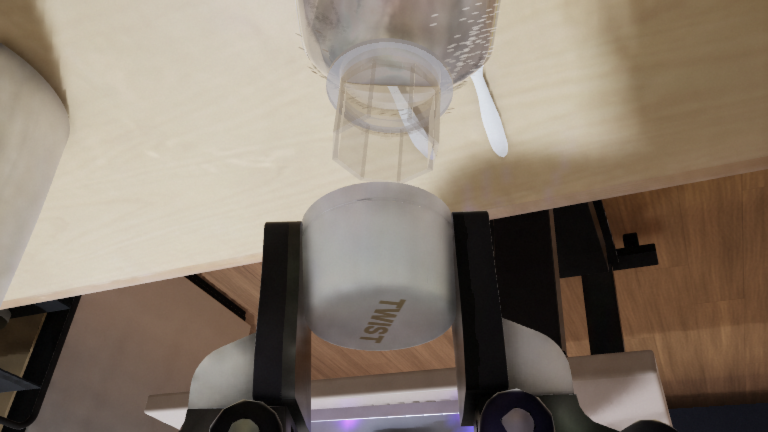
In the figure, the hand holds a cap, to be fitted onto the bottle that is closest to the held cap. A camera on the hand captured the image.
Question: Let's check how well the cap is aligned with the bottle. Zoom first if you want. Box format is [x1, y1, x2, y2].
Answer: [180, 20, 520, 360]
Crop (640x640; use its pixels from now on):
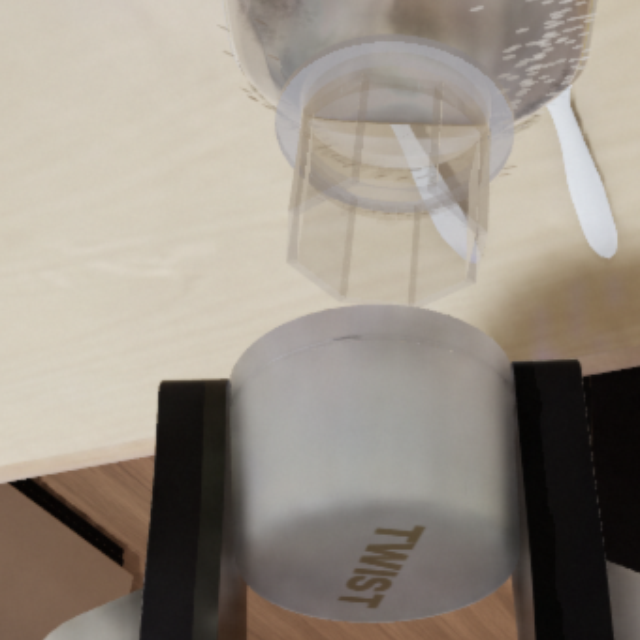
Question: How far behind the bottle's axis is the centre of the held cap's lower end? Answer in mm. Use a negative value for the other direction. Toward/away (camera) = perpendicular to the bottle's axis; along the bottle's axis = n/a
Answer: -5.3
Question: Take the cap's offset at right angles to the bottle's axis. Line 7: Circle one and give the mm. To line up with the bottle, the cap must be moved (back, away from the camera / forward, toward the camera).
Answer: Back, away from the camera, 5.3 mm
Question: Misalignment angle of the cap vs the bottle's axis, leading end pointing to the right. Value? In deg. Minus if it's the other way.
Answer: -5.5
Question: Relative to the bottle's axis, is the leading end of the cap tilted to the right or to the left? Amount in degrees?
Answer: left, 5.5°
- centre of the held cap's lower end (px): (371, 391)
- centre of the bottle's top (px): (385, 247)
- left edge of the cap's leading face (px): (227, 390)
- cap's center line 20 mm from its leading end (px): (376, 552)
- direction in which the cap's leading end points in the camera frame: [-0.03, -0.82, 0.58]
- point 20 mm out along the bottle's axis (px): (374, 378)
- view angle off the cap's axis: 55.9°
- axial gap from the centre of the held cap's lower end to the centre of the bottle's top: 25.4 mm
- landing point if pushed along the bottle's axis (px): (386, 220)
